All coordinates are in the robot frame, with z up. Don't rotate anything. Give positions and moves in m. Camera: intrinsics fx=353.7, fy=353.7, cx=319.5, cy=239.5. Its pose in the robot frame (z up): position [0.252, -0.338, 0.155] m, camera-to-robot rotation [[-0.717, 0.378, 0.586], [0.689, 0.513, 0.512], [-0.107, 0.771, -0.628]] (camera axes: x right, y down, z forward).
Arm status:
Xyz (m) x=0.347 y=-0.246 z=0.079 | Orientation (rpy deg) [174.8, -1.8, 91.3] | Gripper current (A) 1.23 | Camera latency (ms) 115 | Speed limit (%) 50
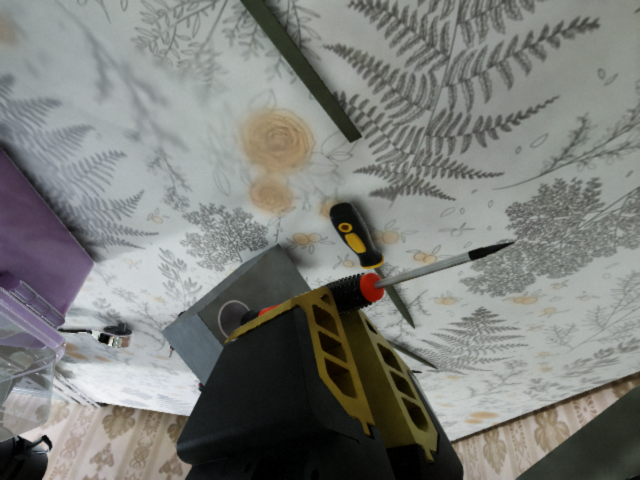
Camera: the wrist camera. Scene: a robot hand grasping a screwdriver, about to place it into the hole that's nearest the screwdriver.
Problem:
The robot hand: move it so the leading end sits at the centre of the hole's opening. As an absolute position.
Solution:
x=0.357 y=-0.251 z=0.076
